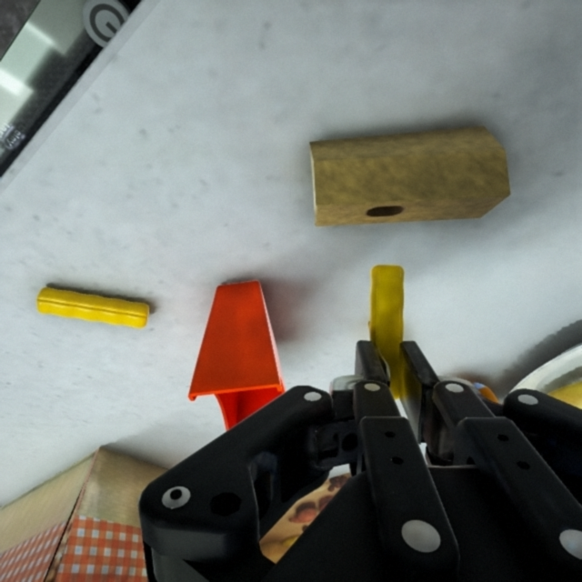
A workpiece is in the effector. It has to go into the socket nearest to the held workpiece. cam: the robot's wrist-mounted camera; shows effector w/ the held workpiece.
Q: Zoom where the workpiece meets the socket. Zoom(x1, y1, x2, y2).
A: zoom(180, 130, 450, 400)
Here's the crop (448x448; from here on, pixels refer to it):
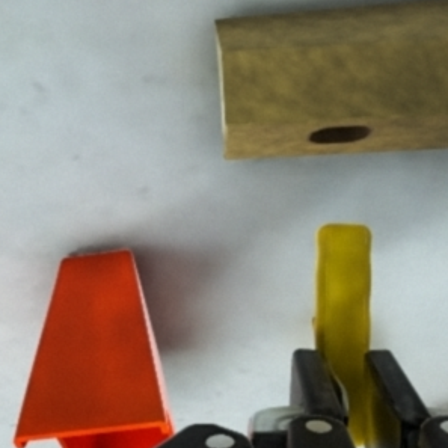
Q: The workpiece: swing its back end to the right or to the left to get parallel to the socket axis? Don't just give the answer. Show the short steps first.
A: Leading end at [343, 224]
30 mm back along its center line: [341, 348]
If it were straight, that would be at [352, 348]
The difference has a component of 11.0 px to the left
At about 4.3 px/mm, that's 11.0 / 4.3 = 2.6 mm
Its back end leans asin(2.6 / 30) = 5° that way, so its leading end points to the right
Answer: right
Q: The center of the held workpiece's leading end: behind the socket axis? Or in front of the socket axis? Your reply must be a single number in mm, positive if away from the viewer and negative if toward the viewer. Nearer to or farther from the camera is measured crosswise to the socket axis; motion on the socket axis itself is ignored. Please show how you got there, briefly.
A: Leading end at [343, 224], socket at [339, 135]
Gap along the axis ≈ 19.6 mm
Pushed straight in, it lands at [337, 146]
Its miss has a component of 10.7 px away from the viewer
Scale that way ≈ 1.28 px/mm
Offset = 10.7 / 1.28 = 8.4 mm
Answer: 8.4
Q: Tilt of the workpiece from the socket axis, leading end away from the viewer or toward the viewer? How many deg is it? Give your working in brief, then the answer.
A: If it were straight, the workpiece would be seen about 79° from end-on
It's seen about 85° from end-on
Its back end leans 85 - 79 = 6° away from the viewer, so its leading end points toward the viewer
Answer: toward, 6°
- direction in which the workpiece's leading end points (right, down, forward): [0.02, -1.00, 0.02]
